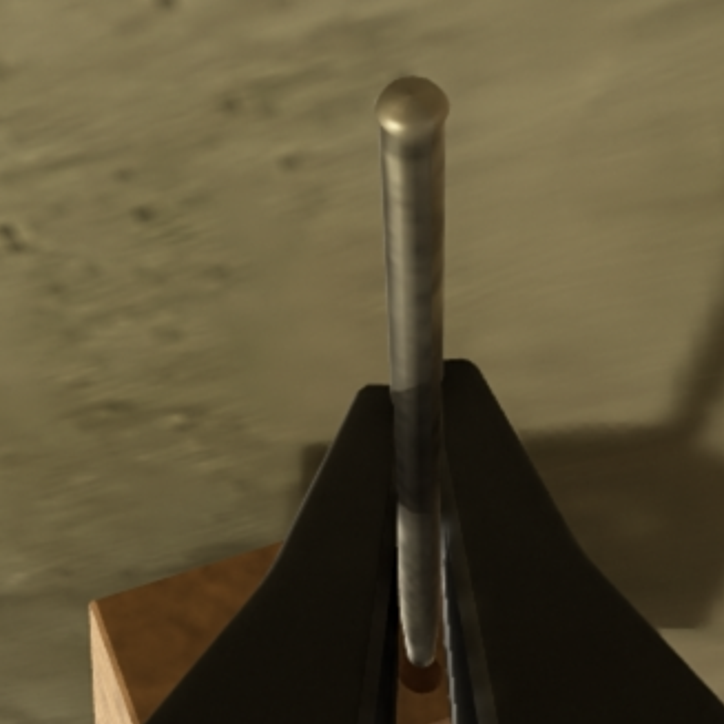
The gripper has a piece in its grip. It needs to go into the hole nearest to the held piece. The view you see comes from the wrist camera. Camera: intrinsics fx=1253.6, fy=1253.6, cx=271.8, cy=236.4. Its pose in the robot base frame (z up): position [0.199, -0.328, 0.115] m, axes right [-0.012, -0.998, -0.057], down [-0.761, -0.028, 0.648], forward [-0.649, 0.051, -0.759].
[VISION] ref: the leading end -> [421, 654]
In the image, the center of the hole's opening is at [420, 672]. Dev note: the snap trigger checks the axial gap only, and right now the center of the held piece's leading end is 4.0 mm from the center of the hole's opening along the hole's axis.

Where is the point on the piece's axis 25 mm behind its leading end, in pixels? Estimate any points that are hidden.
[419, 564]
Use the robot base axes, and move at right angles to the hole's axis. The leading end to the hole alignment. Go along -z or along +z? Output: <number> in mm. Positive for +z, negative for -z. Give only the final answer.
0
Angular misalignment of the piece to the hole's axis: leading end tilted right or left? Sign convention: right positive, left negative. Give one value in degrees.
6
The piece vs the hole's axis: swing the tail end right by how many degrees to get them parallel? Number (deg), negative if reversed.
6
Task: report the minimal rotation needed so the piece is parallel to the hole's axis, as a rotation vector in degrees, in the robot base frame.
[1, 9, -9]
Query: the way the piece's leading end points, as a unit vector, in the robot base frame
[-0.98, -0.08, -0.16]
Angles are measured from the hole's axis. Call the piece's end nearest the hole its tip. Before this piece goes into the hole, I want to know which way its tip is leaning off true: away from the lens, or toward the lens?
Away from the lens
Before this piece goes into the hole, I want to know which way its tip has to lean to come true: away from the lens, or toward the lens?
Toward the lens
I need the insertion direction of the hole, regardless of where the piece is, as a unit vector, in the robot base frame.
[-1.00, 0.08, 0.00]
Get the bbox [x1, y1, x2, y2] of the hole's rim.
[397, 652, 442, 693]
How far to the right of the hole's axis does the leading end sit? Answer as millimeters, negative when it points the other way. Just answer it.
0
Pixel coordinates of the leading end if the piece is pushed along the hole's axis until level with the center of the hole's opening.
[416, 671]
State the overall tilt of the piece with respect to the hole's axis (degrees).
13
